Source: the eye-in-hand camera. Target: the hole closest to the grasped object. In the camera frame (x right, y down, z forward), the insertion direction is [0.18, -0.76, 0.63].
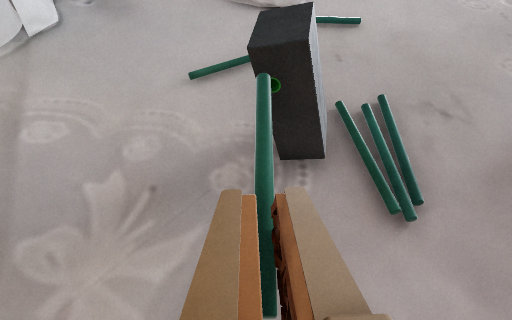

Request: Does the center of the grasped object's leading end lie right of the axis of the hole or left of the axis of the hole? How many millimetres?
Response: left, 3.7 mm
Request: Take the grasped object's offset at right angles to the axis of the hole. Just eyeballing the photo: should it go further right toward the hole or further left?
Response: It should go further right.
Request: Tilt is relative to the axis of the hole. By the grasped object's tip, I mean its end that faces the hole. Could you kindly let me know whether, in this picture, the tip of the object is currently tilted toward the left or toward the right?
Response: The tip is tilted toward the left.
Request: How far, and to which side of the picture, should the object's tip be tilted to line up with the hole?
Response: 10° to the right
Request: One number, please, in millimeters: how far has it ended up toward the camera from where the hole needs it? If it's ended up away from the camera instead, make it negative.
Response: +12.1 mm
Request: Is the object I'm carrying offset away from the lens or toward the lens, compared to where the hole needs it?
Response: It's offset toward the lens.
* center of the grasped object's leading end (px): (263, 78)
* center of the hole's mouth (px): (271, 85)
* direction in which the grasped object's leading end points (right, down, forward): [0.01, -0.79, 0.62]
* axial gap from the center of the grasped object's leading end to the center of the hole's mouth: 13.3 mm
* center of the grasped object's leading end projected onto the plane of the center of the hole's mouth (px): (269, 56)
